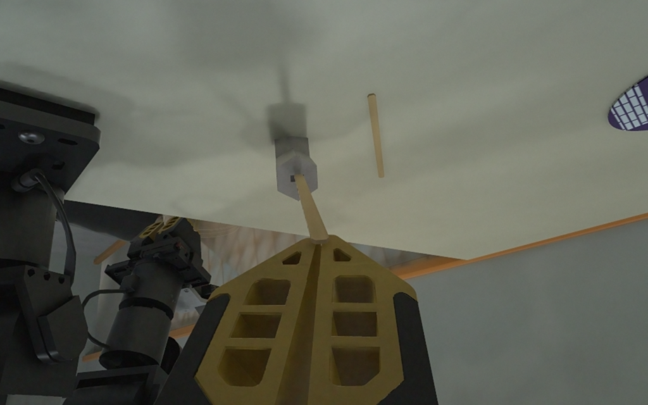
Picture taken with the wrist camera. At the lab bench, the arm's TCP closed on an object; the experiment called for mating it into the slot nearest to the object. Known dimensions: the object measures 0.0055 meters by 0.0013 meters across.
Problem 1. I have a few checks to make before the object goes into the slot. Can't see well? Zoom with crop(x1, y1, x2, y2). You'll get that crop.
crop(240, 140, 340, 240)
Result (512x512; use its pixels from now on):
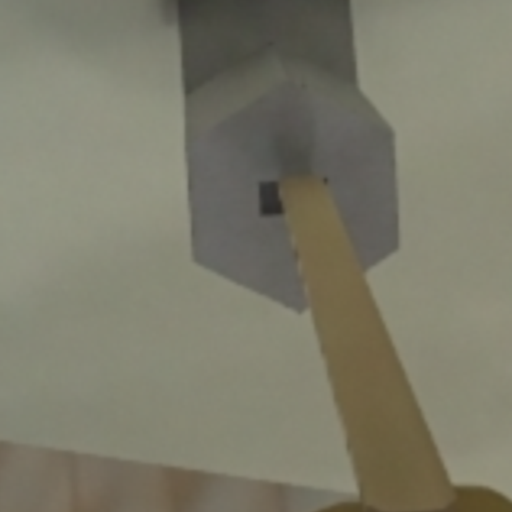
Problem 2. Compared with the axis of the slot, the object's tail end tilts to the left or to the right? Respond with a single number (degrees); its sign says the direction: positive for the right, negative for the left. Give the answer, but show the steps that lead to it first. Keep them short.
Leading end at [299, 181]
50 mm back along its center line: [324, 254]
If it were straight, that would be at [328, 253]
The difference has a component of 3.2 px to the left
At about 10.09 px/mm, that's 3.2 / 10.09 = 0.3 mm
Its tail end leans asin(0.3 / 50) = 0° that way
So: 0
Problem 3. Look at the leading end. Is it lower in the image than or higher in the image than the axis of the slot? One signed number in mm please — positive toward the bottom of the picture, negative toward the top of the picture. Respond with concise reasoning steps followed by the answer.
Leading end at [299, 181], slot at [293, 197]
Gap along the axis ≈ 1.4 mm
Pushed straight in, it lands at [299, 180]
Its miss has a component of 16.9 px toward the top of the picture
Scale that way ≈ 8.1 px/mm
Offset = 16.9 / 8.1 = 2.1 mm
So: -2.1
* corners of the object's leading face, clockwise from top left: [280, 177], [319, 175], [319, 185], [280, 188]
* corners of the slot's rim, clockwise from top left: [258, 182], [327, 178], [328, 211], [260, 216]
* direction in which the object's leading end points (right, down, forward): [-0.11, -0.21, 0.97]
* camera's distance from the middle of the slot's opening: 26.4 cm
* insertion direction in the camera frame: [-0.11, -0.20, 0.97]
